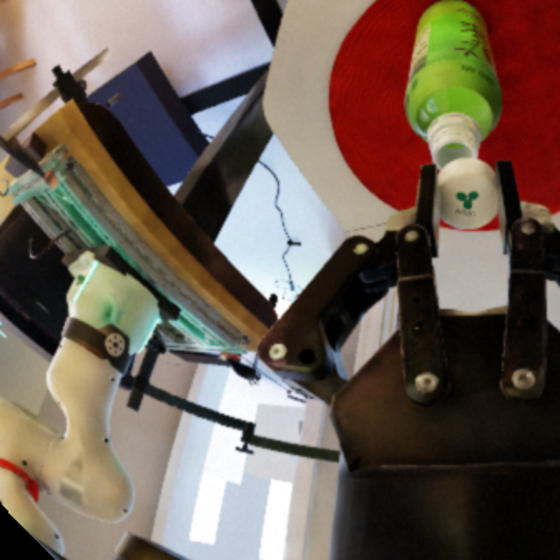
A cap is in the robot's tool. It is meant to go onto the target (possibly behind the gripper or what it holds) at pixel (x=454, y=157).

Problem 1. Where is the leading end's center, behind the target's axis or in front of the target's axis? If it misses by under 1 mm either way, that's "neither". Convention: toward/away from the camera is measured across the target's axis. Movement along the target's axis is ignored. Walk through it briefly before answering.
Leading end at [467, 185], target at [454, 157]
Gap along the axis ≈ 30.9 mm
Pushed straight on, it lands at [464, 146]
Its miss has a component of 10.9 px toward the viewer
Scale that way ≈ 1.44 px/mm
Offset = 10.9 / 1.44 = 7.6 mm
Final answer: in front
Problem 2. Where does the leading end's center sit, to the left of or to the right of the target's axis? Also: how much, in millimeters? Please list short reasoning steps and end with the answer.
Leading end at [467, 185], target at [454, 157]
Gap along the axis ≈ 30.9 mm
Pushed straight on, it lands at [464, 146]
Its miss has a component of 10.5 px to the right
Scale that way ≈ 1.82 px/mm
Offset = 10.5 / 1.82 = 5.8 mm
Final answer: right, 5.8 mm
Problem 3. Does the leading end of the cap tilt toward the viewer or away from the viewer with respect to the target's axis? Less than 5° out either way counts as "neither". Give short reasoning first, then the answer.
If it were straight, the cap would be seen about 43° from end-on
It's seen about 27° from end-on
Its tail end leans 43 - 27 = 16° toward the viewer, so its leading end points away from the viewer
Final answer: away
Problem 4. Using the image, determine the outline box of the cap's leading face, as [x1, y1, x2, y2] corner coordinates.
[436, 156, 497, 211]
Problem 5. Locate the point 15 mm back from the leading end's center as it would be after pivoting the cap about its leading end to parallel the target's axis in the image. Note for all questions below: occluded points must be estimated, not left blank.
[468, 207]
